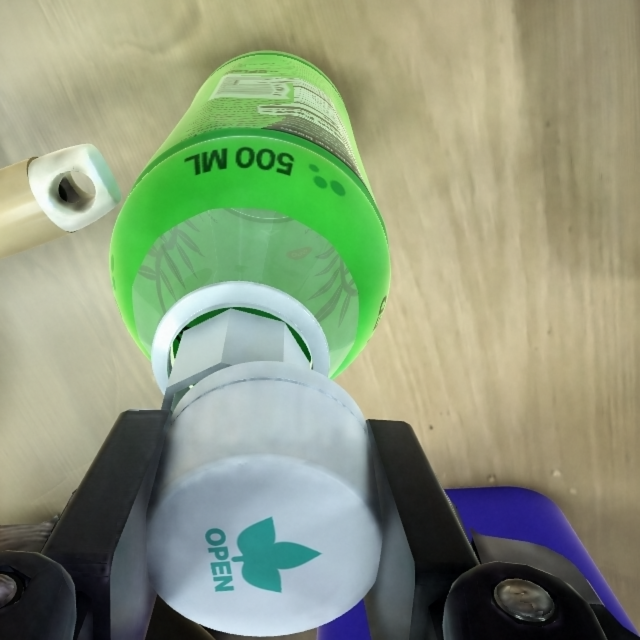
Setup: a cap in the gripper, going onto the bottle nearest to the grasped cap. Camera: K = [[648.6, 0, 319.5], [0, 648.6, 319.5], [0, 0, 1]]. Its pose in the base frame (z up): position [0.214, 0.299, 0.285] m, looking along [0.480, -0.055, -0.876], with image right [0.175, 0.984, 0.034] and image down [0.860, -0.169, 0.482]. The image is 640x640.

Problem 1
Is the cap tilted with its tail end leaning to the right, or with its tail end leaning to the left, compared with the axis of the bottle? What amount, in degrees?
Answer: 0°
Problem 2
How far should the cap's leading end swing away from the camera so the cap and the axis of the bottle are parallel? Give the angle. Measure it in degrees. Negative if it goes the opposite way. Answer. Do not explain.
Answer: -1
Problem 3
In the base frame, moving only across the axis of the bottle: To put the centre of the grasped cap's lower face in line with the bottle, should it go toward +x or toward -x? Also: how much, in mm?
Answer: +x, 0.4 mm
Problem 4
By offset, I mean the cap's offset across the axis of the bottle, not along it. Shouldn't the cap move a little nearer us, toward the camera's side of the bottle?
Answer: No
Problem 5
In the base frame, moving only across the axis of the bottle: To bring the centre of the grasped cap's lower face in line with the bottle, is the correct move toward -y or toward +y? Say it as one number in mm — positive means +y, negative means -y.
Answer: -6.1
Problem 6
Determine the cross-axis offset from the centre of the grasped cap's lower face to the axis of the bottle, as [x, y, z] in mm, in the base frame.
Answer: [0.4, -6.1, 0.0]
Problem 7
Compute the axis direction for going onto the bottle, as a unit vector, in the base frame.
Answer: [0.00, 0.00, -1.00]
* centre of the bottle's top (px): (232, 429)
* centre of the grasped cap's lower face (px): (268, 446)
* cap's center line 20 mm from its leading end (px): (262, 552)
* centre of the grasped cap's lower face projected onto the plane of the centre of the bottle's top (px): (270, 420)
